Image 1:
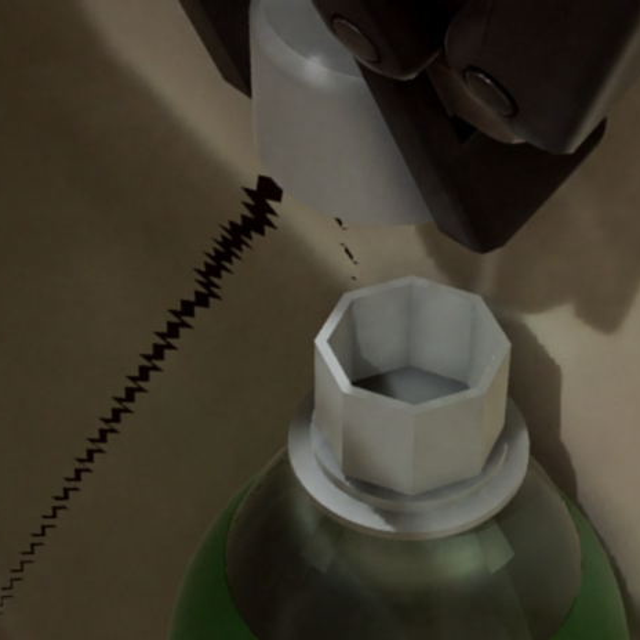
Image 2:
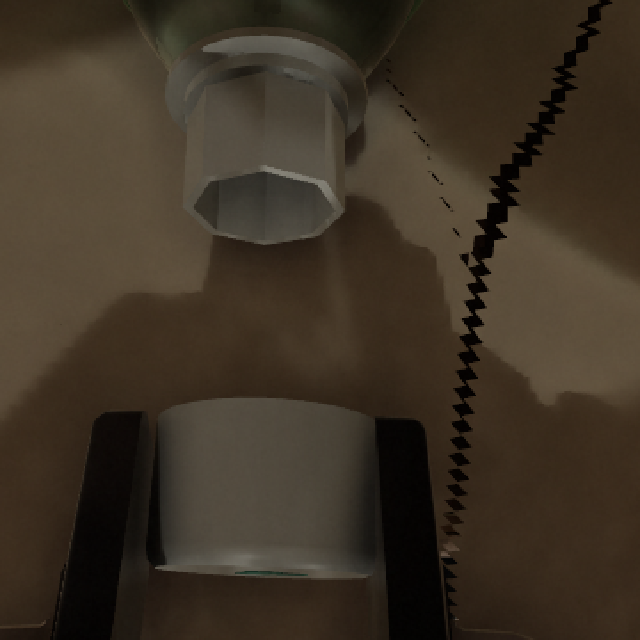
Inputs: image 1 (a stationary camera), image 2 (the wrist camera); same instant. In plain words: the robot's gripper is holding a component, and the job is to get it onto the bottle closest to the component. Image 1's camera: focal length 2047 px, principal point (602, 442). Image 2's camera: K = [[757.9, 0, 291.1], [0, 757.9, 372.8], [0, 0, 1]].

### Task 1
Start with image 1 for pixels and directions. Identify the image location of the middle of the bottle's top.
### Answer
(414, 342)
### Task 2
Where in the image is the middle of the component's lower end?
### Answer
(387, 134)
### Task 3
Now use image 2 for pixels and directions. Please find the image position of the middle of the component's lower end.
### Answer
(269, 427)
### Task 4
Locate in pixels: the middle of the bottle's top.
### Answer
(263, 209)
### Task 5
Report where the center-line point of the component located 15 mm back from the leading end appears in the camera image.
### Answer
(264, 540)
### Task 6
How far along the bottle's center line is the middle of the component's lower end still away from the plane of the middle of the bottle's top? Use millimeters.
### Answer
34.7 mm
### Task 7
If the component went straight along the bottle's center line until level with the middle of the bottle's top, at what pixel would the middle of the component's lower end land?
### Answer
(276, 197)
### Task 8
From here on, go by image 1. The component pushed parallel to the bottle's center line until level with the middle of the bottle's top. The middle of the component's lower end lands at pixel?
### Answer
(381, 349)
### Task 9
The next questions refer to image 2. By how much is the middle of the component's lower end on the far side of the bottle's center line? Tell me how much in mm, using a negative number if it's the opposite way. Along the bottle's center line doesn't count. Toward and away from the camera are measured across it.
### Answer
-3.9
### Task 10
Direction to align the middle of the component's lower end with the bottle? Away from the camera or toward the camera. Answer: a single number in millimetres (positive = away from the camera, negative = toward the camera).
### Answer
3.9
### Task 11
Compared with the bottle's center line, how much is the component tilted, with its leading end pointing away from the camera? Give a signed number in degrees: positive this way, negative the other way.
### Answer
1
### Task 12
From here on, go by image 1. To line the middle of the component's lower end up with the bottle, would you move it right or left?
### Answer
Right
